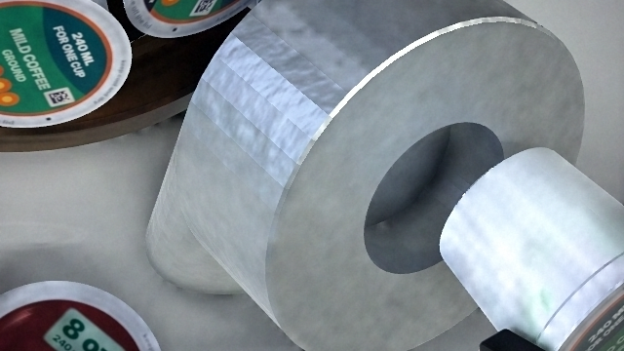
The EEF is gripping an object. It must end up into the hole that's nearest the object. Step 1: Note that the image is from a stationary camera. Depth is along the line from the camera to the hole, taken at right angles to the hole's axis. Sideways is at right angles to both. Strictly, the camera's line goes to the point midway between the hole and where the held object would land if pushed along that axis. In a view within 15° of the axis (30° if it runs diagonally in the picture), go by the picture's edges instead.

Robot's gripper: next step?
Swing the object's back end 5.9 deg toward the top of the picture and 9.5 deg toward the viewer, pivoting on its leading end. Move the object 0.85 cm toward the bottom of the picture and 0.71 cm toward the viewer. Then slide it straight in.
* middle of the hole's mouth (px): [435, 199]
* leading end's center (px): [495, 202]
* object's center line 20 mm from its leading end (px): [551, 259]
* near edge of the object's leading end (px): [468, 180]
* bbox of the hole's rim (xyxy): [364, 122, 504, 273]
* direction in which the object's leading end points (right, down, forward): [-0.57, -0.64, 0.51]
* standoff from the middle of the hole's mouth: 0.85 cm
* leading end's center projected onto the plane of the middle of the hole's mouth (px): [472, 183]
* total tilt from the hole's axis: 11.1 deg
